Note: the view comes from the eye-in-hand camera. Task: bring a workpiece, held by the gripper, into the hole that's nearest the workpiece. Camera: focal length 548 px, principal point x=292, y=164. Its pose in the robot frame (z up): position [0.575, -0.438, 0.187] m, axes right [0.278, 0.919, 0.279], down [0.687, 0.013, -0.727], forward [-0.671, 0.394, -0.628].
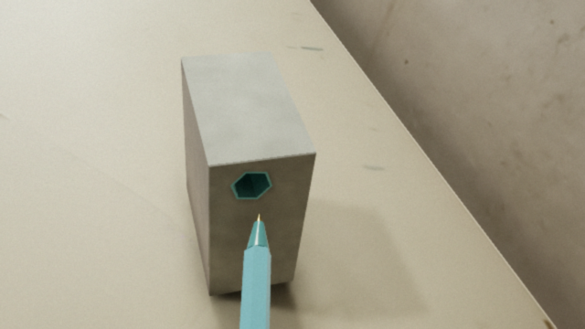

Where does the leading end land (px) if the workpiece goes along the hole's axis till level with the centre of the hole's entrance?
x=247, y=176
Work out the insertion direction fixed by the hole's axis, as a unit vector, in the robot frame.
[-1.00, 0.00, 0.00]
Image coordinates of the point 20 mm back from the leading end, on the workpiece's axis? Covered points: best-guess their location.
x=257, y=271
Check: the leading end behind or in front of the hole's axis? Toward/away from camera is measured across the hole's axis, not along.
in front
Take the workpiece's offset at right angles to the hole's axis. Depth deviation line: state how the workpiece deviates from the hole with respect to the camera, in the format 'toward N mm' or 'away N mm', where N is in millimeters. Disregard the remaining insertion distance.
toward 5.0 mm
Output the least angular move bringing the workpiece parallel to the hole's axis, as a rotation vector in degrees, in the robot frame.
[0, -6, 14]
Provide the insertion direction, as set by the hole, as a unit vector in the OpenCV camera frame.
[-0.28, -0.69, 0.67]
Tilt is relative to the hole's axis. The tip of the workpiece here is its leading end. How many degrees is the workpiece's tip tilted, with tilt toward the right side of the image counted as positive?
16°
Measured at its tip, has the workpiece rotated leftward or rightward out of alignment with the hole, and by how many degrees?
Rightward, 16°
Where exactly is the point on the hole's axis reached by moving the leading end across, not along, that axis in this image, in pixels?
x=263, y=223
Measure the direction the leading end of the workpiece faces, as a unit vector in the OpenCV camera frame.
[-0.01, -0.74, 0.68]
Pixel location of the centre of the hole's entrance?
x=251, y=185
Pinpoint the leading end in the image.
x=259, y=214
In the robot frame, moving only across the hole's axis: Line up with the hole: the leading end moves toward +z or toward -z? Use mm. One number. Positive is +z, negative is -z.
-4.3
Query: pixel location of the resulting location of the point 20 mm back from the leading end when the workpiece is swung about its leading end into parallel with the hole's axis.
x=276, y=267
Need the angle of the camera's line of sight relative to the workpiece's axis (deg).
53
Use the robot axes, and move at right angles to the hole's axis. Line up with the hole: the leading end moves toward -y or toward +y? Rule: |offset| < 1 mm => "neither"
+y
